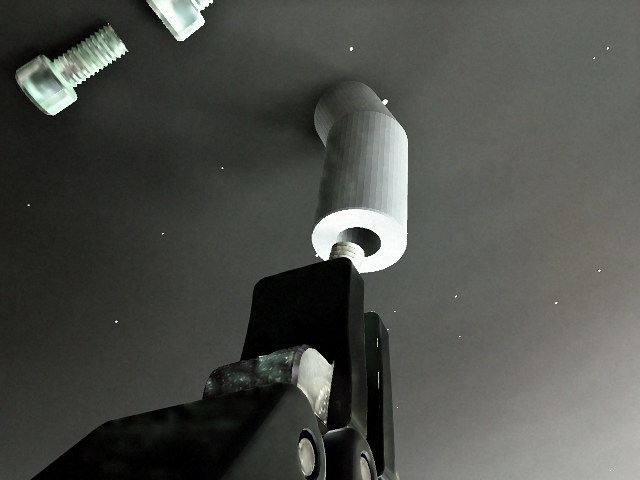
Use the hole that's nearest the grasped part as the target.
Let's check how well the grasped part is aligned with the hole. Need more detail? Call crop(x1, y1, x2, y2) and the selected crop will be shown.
crop(290, 180, 400, 290)
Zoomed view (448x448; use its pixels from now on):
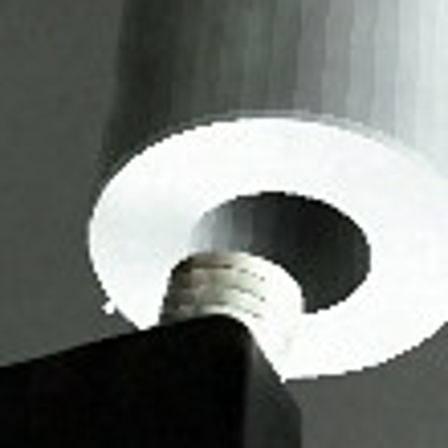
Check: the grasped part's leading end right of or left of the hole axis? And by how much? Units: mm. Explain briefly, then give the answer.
Leading end at (235, 293), hole at (279, 255)
Gap along the axis ≈ 5.0 mm
Pushed straight in, it lands at (241, 227)
Its miss has a component of 39.7 px left
Scale that way ≈ 17.74 px/mm
Offset = 39.7 / 17.74 = 2.2 mm
Answer: 2.2 mm left
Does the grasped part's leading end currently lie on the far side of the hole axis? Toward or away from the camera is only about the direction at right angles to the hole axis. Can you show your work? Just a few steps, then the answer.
Leading end at (235, 293), hole at (279, 255)
Gap along the axis ≈ 5.0 mm
Pushed straight in, it lands at (241, 227)
Its miss has a component of 24.4 px towards the camera
Scale that way ≈ 11.9 px/mm
Offset = 24.4 / 11.9 = 2.1 mm
Answer: no
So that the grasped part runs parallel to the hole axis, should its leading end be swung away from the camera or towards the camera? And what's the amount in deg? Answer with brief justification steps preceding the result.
If it were straight, the grasped part would be seen about 49° from end-on
It's seen about 54° from end-on
Its rear end leans 54 - 49 = 5° away from the camera, so its leading end points towards the camera
Answer: 5° away
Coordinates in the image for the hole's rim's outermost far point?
(272, 315)
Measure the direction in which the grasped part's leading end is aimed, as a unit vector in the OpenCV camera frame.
[0.23, -0.77, 0.60]
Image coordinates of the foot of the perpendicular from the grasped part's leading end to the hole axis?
(273, 321)
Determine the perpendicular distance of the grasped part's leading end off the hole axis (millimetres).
3.0
